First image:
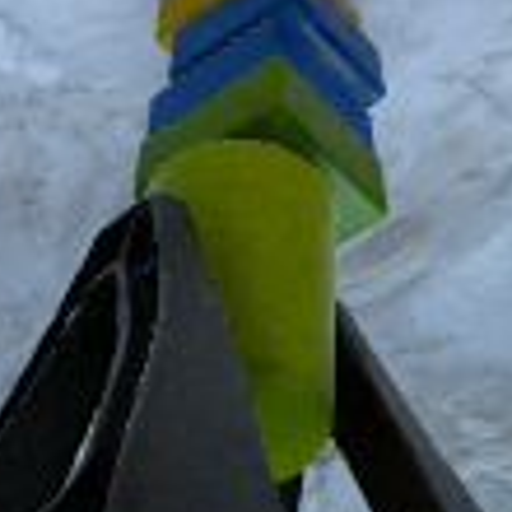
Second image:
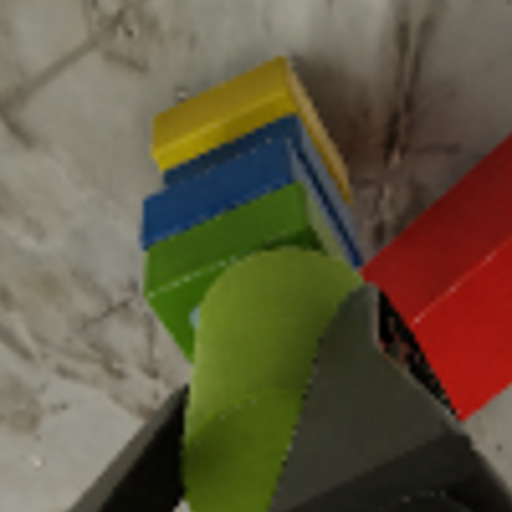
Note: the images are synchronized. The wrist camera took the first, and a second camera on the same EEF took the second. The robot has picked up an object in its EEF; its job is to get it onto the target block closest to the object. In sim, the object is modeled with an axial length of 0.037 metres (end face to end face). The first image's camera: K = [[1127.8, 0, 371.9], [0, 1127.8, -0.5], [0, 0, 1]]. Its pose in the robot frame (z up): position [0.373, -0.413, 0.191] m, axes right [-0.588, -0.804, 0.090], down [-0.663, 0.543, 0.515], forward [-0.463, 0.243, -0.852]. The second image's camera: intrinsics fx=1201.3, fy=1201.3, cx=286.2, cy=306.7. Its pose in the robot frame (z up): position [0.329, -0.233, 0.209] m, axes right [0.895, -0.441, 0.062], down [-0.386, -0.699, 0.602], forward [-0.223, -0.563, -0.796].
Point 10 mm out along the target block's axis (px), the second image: (267, 367)
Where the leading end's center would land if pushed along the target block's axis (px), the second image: (289, 313)

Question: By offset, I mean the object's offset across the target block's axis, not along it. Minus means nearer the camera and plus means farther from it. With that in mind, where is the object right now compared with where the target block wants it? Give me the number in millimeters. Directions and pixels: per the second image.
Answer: -2 mm
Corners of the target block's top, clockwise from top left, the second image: (138, 297), (305, 222), (382, 354), (227, 418)
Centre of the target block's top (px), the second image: (263, 326)
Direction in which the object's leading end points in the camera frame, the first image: [-0.01, -0.59, 0.81]
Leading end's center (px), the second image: (290, 325)
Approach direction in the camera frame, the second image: [-0.06, -0.60, 0.80]
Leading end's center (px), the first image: (241, 206)
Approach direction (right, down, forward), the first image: [-0.09, -0.52, 0.85]
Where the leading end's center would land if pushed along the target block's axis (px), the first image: (241, 193)
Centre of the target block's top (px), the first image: (262, 209)
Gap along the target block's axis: 3 mm

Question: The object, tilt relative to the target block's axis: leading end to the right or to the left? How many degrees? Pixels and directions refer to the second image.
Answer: Right, 4°

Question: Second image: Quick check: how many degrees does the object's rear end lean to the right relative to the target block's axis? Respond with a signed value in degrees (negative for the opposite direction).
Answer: -4

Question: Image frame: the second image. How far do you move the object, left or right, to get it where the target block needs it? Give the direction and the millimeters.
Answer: 4 mm left

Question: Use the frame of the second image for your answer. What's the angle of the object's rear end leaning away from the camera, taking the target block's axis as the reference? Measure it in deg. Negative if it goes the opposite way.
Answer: -5

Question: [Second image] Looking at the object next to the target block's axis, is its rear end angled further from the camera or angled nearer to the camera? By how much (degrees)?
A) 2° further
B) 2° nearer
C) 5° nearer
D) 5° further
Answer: C
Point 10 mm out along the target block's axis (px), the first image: (263, 255)
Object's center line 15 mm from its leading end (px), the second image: (289, 381)
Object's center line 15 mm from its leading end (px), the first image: (232, 285)

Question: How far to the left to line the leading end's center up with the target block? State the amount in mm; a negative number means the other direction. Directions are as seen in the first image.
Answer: -3

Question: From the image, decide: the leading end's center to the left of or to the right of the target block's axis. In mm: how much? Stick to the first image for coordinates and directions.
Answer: Left, 3 mm
